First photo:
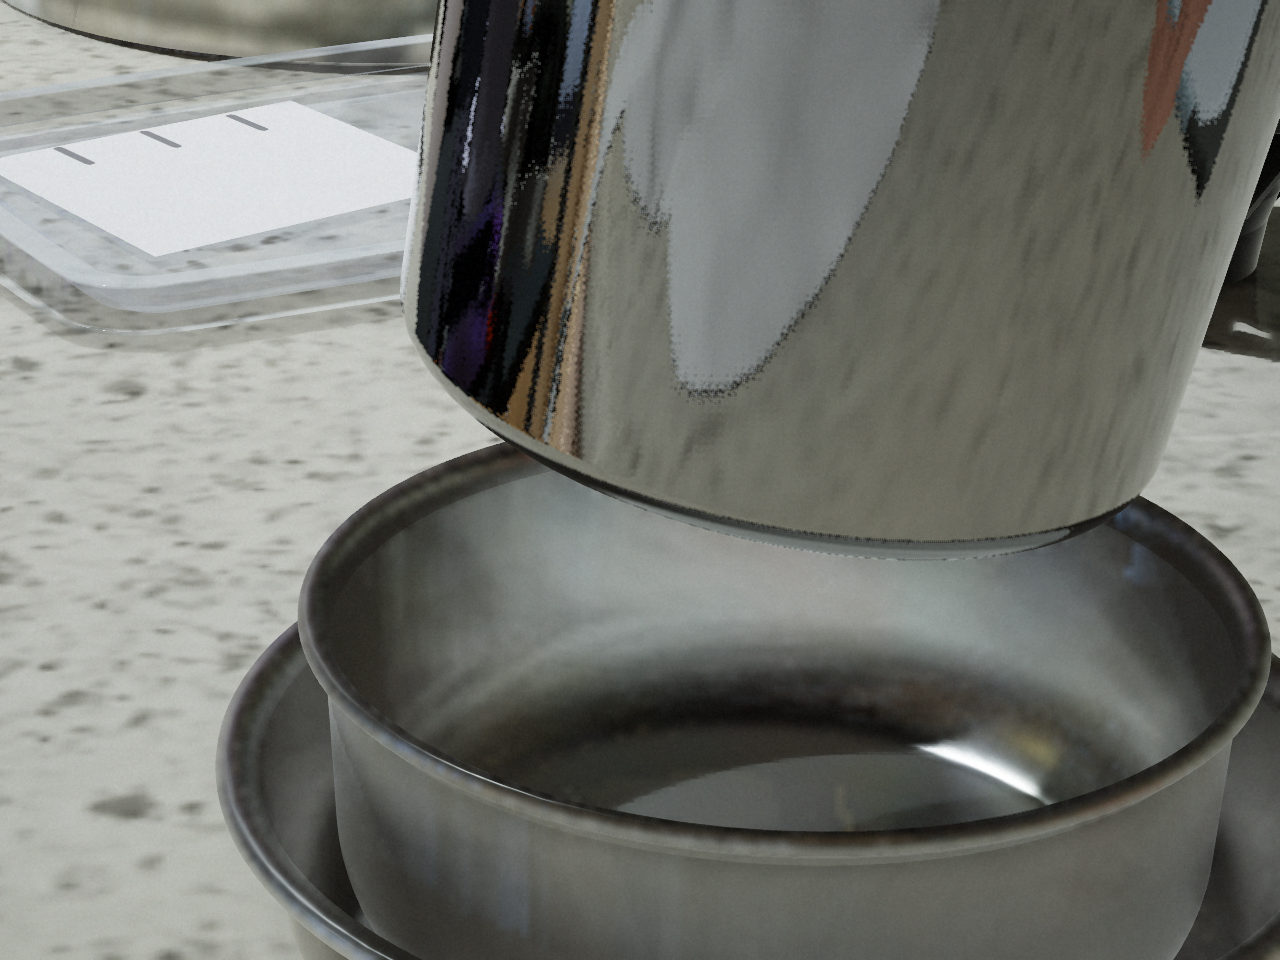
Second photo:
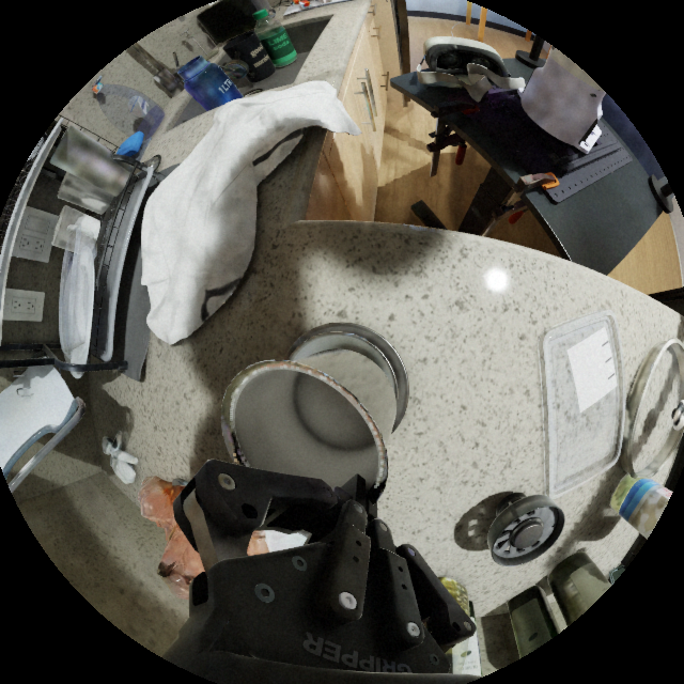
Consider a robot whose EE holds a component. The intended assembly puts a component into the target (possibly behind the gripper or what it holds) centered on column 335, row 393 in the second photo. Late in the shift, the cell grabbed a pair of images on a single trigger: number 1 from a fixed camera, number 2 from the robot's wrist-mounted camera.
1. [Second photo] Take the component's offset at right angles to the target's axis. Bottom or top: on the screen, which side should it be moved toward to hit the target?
top
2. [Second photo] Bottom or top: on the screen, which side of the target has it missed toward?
bottom
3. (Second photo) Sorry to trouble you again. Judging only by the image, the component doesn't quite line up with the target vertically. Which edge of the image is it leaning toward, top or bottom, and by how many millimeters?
Bottom, 2.5 mm
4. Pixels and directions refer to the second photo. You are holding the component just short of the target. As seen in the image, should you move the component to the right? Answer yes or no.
No
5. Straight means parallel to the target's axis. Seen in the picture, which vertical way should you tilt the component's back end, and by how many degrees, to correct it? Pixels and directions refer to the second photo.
Up, 8°
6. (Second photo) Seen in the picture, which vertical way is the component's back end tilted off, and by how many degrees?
Down, 8°
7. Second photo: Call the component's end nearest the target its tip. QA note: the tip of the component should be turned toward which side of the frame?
Left
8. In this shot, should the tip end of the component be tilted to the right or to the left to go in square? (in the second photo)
It should be tilted to the left.
